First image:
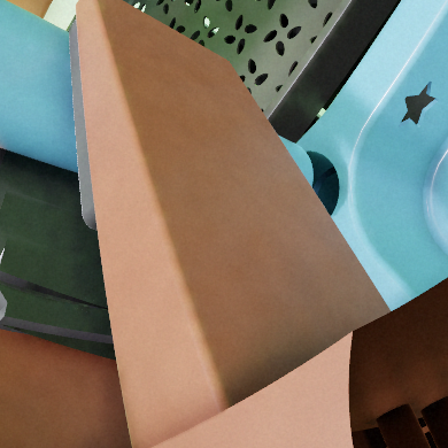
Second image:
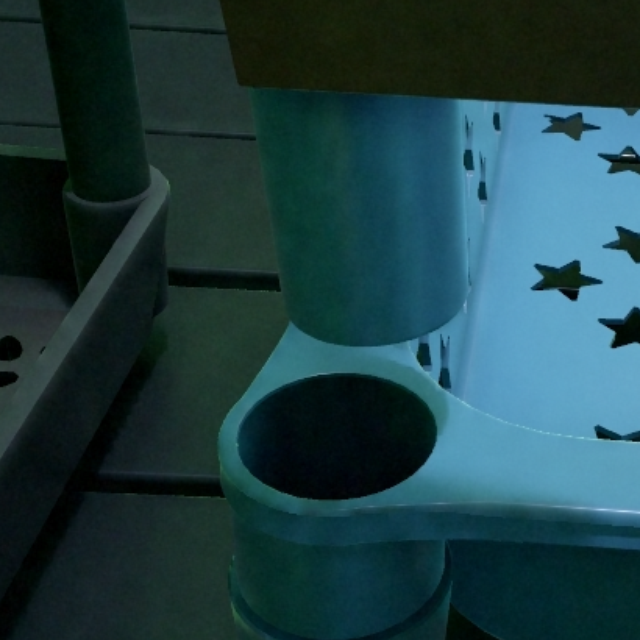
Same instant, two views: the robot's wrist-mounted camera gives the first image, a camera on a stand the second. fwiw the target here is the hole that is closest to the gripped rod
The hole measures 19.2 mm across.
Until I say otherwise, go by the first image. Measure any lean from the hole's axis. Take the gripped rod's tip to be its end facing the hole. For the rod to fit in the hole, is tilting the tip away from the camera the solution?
Yes

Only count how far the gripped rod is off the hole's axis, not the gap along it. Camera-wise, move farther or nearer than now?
Farther

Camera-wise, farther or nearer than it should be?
Nearer

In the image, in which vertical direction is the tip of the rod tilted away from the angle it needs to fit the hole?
Down

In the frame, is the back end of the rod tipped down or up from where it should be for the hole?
up
